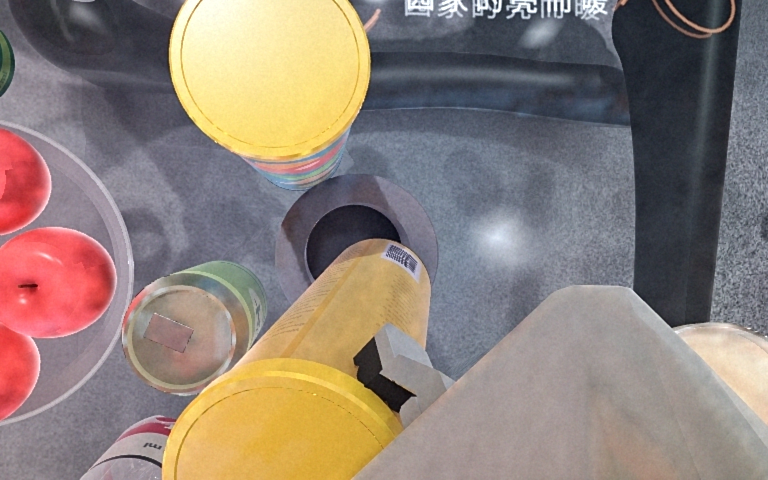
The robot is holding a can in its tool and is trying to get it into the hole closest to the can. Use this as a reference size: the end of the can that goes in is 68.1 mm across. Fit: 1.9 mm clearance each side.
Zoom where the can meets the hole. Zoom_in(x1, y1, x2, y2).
zoom_in(200, 10, 670, 480)
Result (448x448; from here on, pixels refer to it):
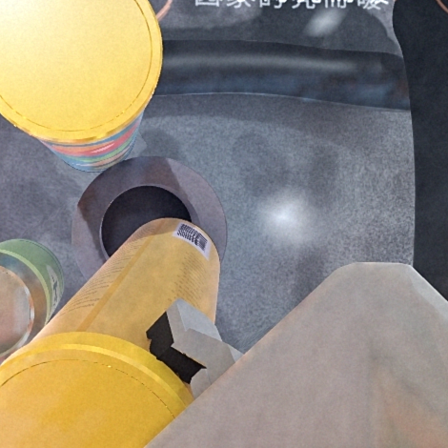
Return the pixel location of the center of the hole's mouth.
(151, 234)
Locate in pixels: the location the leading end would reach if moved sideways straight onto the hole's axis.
(152, 235)
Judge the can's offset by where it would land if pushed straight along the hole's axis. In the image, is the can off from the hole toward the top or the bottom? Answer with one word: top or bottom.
bottom
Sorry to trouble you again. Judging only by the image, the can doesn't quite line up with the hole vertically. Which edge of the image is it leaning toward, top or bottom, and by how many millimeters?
Bottom, 20.8 mm
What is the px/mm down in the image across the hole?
1.4
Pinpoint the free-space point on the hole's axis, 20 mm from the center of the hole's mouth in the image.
(153, 236)
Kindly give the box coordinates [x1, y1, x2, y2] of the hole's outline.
[99, 183, 201, 285]
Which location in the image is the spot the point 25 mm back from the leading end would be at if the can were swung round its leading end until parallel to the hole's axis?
(175, 270)
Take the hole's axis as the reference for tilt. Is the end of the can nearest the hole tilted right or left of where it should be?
right
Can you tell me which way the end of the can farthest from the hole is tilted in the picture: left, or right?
Left
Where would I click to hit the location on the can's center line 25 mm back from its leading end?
(165, 276)
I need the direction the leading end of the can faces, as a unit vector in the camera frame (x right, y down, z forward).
[0.12, -0.19, 0.98]
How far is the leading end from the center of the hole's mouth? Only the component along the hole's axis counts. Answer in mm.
Hard to tell from nearly end-on: about 8 to 44 mm. A side view would help.
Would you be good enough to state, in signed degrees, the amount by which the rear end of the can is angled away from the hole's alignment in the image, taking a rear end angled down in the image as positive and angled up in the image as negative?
+9.0°
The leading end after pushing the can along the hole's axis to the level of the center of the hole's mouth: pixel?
(168, 263)
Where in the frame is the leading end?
(170, 265)
